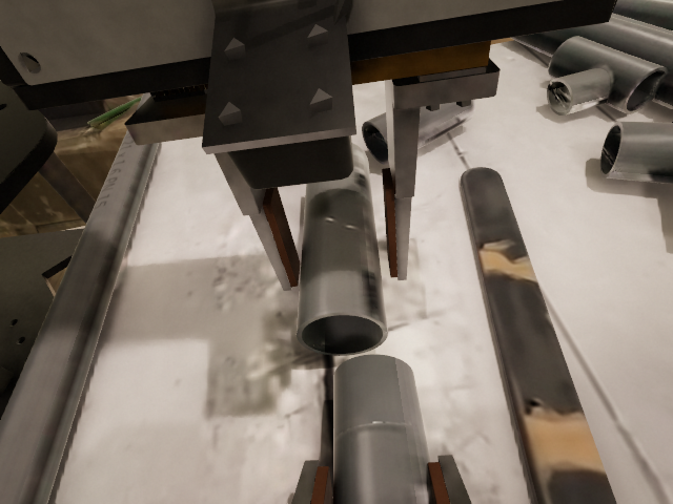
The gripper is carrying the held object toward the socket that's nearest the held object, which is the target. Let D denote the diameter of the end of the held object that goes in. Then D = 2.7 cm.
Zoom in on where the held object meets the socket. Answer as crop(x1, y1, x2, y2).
crop(240, 244, 500, 504)
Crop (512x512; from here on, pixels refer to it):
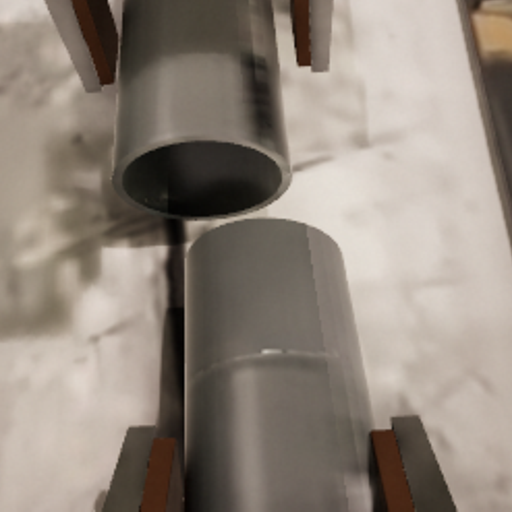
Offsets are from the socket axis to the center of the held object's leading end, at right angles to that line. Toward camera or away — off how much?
1.7 mm away from the camera.
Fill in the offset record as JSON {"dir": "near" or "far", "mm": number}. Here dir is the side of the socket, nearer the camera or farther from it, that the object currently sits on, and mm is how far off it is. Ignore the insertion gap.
{"dir": "far", "mm": 1.7}
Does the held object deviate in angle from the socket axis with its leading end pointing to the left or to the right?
Right
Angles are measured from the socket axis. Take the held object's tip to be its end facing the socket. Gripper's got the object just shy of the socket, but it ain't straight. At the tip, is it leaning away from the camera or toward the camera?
Away
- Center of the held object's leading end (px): (264,264)
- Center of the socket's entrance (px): (201,179)
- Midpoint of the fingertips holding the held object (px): (276,480)
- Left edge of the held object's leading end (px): (185,265)
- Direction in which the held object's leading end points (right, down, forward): [0.03, -0.63, 0.78]
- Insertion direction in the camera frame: [-0.01, -0.77, 0.64]
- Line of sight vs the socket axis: 62.8°
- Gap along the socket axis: 15.5 mm
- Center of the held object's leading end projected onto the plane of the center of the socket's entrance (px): (257,181)
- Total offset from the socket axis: 10.3 mm
